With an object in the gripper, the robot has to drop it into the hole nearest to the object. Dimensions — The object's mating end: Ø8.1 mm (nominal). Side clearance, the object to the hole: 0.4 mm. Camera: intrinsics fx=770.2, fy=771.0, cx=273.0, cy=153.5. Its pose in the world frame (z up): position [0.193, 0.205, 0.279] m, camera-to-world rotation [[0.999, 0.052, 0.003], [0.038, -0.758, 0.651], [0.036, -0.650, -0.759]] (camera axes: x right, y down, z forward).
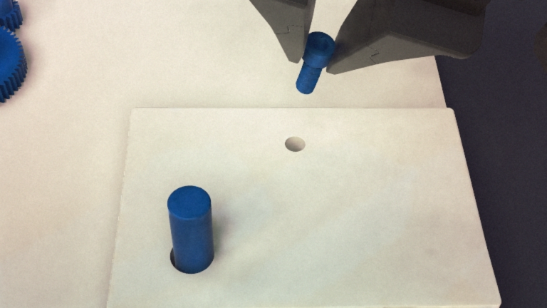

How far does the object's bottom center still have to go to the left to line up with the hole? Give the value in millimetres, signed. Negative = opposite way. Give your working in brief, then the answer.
Bottom at (304,86), hole at (295,143)
Gap along the axis ≈ 35.3 mm
Pushed straight in, it lands at (299,143)
Its miss has a component of 4.1 px to the right
Scale that way ≈ 2.23 px/mm
Offset = 4.1 / 2.23 = 1.8 mm
=> 1.8

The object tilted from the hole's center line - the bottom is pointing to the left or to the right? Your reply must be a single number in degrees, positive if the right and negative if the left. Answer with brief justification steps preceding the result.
Bottom at (304,86)
20 mm back along its center line: (315,56)
If it were straight, that would be at (308,50)
The difference has a component of 8.1 px to the right
At about 2.54 px/mm, that's 8.1 / 2.54 = 3.2 mm
Its top leans asin(3.2 / 20) = 9° that way, so its bottom points to the left
=> -9

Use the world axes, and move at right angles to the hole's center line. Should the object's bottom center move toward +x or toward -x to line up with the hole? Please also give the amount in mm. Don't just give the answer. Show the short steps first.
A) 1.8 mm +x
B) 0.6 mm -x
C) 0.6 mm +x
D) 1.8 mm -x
Move to the right ≈ -1.8 mm, along [1.00, -0.05, 0.00]
Move further from the camera ≈ -0.6 mm, along [0.05, 1.00, 0.00]
x: -1.8 × 1.0 + -0.6 × 0.05 = -1.8 mm
=> D

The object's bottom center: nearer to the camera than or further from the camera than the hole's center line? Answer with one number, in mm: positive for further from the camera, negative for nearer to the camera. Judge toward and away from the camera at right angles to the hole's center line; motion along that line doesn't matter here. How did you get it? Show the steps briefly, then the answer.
Bottom at (304,86), hole at (295,143)
Gap along the axis ≈ 35.3 mm
Pushed straight in, it lands at (299,143)
Its miss has a component of 1.0 px further from the camera
Scale that way ≈ 1.67 px/mm
Offset = 1.0 / 1.67 = 0.6 mm
=> 0.6

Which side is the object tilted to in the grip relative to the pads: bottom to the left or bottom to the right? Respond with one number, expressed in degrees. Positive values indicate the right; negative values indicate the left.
2

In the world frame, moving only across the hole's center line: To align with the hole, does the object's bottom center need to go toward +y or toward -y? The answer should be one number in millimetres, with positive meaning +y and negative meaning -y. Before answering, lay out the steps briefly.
Move to the right ≈ -1.8 mm, along [1.00, -0.05, 0.00]
Move further from the camera ≈ -0.6 mm, along [0.05, 1.00, 0.00]
y: -1.8 × -0.05 + -0.6 × 1.0 = -0.5 mm
=> -0.5

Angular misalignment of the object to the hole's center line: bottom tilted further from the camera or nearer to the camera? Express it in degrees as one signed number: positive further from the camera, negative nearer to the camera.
8

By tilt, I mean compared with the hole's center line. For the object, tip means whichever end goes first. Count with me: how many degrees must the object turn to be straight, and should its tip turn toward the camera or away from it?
8 degrees, toward the camera.

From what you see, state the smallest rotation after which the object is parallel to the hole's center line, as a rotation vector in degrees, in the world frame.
[-8, -9, 0]

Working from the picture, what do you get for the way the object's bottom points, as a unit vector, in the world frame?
[-0.15, 0.14, -0.98]
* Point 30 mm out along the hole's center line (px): (299,96)
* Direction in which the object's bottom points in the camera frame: [-0.18, 0.52, 0.83]
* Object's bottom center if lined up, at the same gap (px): (300,87)
